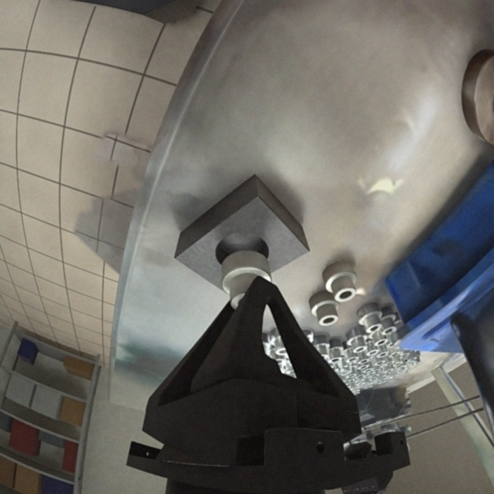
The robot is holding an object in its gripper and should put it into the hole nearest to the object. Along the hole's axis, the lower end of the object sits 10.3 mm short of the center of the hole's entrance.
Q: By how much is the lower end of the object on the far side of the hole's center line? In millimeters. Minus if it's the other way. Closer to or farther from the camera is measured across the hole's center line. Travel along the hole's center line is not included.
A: +2.3

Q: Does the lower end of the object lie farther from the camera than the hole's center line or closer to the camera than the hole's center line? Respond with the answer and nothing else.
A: Farther
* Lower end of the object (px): (245, 268)
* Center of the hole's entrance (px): (242, 253)
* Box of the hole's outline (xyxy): [215, 232, 269, 272]
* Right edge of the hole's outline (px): (269, 252)
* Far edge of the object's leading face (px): (245, 283)
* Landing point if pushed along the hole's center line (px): (244, 256)
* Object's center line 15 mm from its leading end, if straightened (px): (246, 287)
